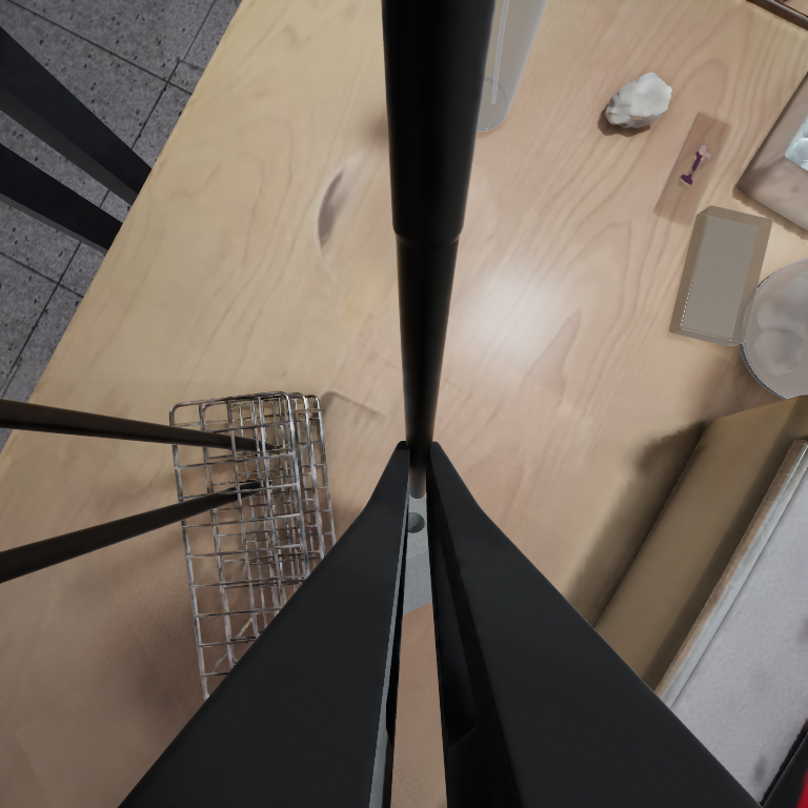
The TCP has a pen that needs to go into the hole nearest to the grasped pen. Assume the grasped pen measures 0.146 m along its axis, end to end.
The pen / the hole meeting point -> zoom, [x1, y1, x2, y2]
[320, 350, 530, 560]
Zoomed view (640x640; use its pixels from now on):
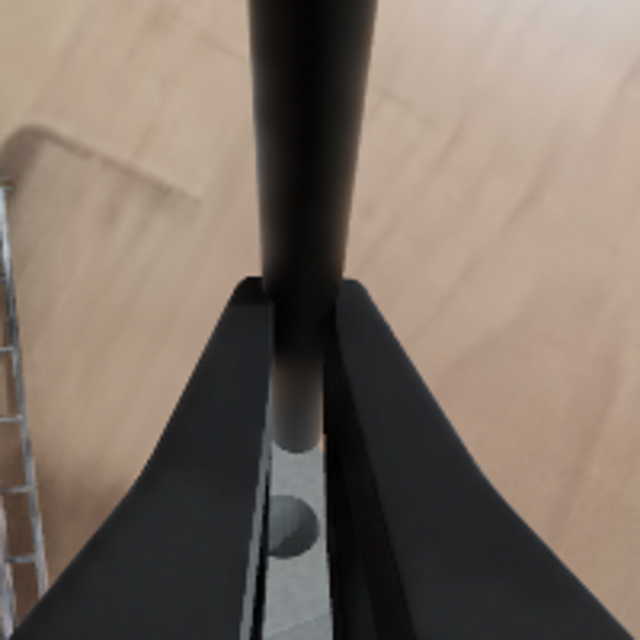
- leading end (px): [296, 426]
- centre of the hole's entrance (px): [282, 525]
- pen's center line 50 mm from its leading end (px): [305, 265]
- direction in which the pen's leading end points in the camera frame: [0.02, 0.54, 0.84]
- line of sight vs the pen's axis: 16°

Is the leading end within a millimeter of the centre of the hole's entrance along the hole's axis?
no
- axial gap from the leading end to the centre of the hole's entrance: 2.71 cm
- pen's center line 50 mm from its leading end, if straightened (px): [302, 102]
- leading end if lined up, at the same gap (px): [283, 400]
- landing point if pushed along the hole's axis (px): [294, 552]

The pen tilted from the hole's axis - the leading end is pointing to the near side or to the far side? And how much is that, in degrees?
far side, 27°

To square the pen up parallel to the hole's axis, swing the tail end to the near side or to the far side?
far side

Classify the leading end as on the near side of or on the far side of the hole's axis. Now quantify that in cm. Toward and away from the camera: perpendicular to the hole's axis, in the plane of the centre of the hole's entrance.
near side, 0.48 cm

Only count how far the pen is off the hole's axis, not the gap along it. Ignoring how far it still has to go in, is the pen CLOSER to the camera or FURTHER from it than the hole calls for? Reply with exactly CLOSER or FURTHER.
CLOSER
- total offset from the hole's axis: 0.52 cm
